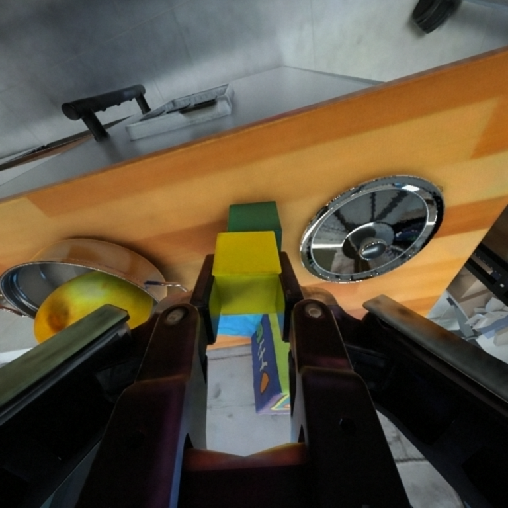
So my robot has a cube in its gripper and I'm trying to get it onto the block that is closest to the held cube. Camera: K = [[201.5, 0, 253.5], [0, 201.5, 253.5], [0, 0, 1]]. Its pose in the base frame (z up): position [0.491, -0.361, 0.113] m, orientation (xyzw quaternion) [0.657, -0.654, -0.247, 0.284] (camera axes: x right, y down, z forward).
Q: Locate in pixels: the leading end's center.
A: (247,253)
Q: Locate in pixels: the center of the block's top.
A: (255,252)
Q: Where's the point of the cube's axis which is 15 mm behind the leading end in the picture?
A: (247,273)
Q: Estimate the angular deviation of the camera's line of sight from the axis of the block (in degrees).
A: 44
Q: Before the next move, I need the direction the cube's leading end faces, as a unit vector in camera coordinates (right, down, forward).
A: [-0.04, -0.68, 0.73]
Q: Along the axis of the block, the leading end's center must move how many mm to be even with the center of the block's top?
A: 1.5 mm
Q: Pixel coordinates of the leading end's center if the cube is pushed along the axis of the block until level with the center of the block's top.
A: (246,251)
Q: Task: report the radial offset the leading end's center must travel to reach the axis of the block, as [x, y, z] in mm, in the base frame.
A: [-0.6, -5.0, 0.0]
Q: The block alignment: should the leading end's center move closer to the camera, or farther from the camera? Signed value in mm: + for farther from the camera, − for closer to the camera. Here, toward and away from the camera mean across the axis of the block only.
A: 0.9
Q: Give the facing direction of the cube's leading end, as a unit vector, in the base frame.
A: [-0.02, -0.01, -1.00]
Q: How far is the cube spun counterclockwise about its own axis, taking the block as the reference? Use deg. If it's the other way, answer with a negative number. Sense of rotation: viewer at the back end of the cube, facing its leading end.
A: -3
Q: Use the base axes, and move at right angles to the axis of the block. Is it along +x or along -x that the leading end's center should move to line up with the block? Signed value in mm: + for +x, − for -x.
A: -0.6
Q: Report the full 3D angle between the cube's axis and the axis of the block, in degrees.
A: 1
